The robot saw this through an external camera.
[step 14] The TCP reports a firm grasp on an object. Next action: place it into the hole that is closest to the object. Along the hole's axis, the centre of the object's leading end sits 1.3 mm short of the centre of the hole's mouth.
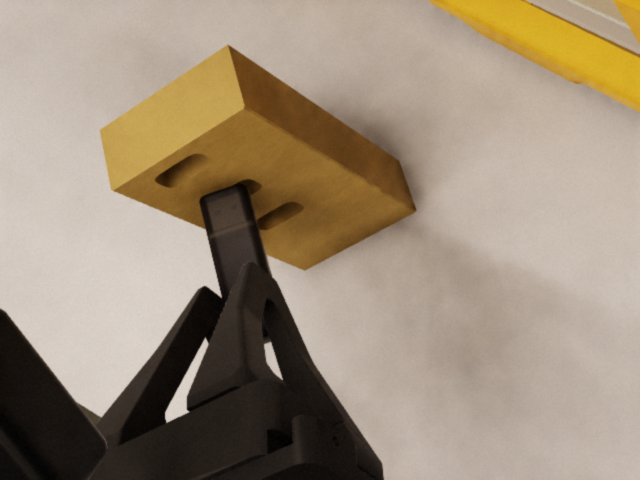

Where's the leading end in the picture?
[223, 193]
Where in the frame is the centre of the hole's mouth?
[234, 195]
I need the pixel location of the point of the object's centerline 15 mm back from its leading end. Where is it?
[232, 229]
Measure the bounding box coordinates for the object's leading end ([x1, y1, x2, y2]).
[198, 182, 248, 204]
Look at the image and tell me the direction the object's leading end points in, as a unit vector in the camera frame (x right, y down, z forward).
[-0.26, -0.87, 0.42]
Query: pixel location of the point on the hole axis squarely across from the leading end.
[235, 198]
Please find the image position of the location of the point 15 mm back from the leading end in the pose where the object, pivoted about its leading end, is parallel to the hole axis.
[232, 229]
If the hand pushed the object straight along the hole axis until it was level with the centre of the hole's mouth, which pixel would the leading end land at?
[222, 190]
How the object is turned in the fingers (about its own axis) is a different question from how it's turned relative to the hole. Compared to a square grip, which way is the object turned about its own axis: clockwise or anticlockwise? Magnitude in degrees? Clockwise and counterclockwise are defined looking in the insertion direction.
Clockwise, 23 degrees
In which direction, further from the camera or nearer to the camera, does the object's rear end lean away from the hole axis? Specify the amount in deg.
Further, 1 degree
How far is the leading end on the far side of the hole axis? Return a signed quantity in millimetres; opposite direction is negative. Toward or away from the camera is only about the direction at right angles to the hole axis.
-5.2
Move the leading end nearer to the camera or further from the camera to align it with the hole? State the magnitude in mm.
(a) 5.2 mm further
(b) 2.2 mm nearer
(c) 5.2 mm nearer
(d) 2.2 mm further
a
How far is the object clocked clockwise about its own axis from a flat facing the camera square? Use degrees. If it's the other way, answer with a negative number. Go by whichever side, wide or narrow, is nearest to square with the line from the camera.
-9
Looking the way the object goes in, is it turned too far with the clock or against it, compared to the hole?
With it
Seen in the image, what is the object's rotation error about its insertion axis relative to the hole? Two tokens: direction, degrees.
clockwise 22
